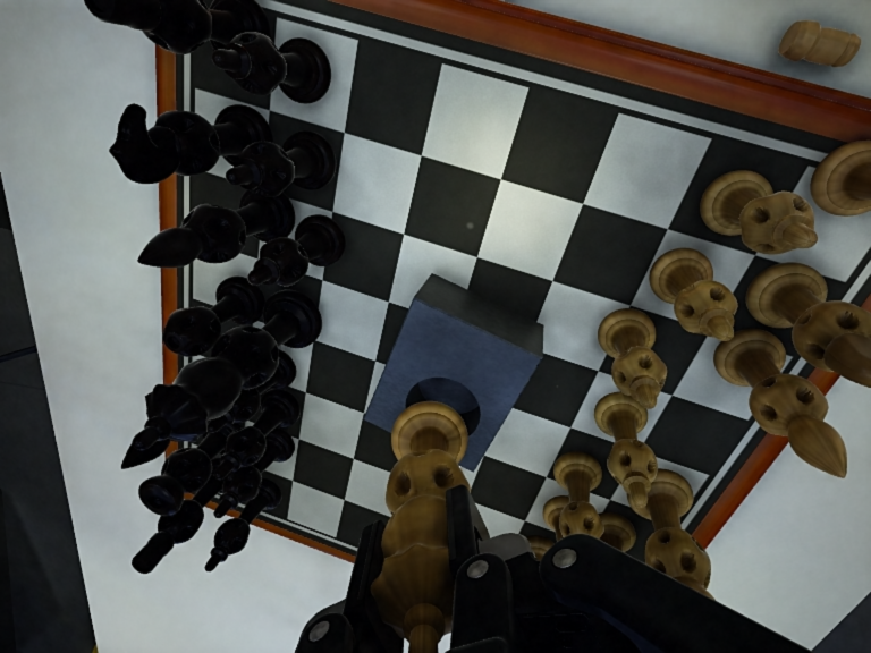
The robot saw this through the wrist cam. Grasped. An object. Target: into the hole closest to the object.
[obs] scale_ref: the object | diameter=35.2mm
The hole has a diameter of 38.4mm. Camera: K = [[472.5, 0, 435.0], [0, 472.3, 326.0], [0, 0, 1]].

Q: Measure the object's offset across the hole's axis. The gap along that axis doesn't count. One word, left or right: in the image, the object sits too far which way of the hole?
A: left
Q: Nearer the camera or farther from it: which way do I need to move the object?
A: Nearer the camera.
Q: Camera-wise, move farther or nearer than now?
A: Nearer
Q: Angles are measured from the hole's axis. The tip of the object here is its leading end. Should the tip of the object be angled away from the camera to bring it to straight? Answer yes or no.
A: no
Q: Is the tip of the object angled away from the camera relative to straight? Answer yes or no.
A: yes
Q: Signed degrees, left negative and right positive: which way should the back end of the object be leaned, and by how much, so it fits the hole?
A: -8.1°
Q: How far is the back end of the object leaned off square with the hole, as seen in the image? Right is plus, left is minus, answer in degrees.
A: 8.1°
